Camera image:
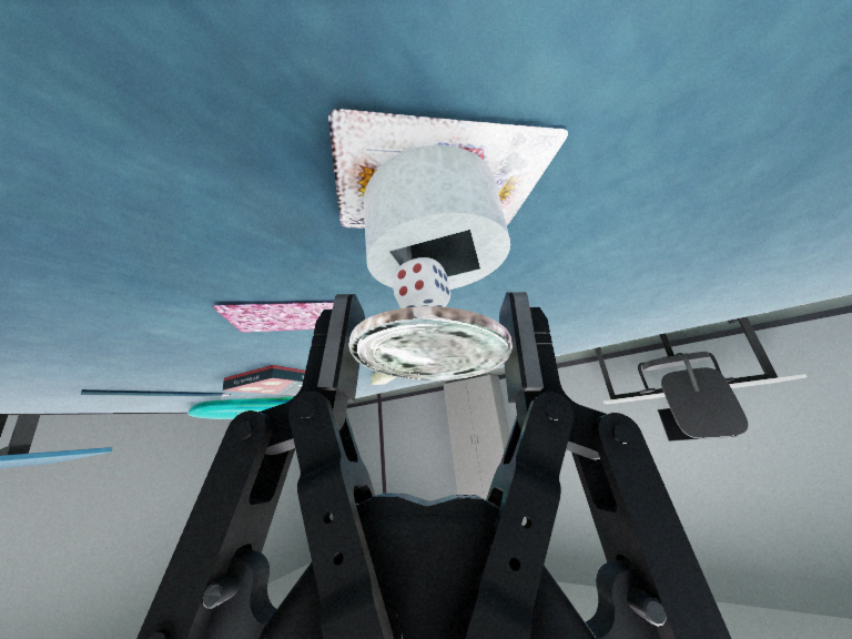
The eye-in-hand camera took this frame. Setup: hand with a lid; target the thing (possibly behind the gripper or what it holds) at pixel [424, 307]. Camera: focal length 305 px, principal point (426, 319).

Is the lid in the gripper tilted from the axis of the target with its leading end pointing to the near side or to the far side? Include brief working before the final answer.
If it were straight, the lid would be seen about 75° from end-on
It's seen about 66° from end-on
Its tail end leans 75 - 66 = 9° to the near side, so its leading end points to the far side
Final answer: far side

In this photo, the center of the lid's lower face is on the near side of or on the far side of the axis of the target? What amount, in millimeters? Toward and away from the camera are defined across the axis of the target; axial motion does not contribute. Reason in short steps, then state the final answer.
Leading end at (430, 347), target at (424, 307)
Gap along the axis ≈ 15.6 mm
Pushed straight on, it lands at (425, 309)
Its miss has a component of 2.5 px to the far side
Scale that way ≈ 0.96 px/mm
Offset = 2.5 / 0.96 = 2.6 mm
Final answer: 2.6 mm to the far side

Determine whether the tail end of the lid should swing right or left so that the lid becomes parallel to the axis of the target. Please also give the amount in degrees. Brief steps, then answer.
Leading end at (430, 347)
10 mm back along its center line: (430, 372)
If it were straight, that would be at (433, 373)
The difference has a component of 3.3 px left
At about 2.73 px/mm, that's 3.3 / 2.73 = 1.2 mm
Its tail end leans asin(1.2 / 10) = 7° that way, so its leading end points right
Final answer: 7 deg right
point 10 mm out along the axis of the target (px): (427, 331)
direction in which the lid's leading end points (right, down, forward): [0.02, -0.88, 0.48]
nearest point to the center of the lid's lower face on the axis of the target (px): (429, 345)
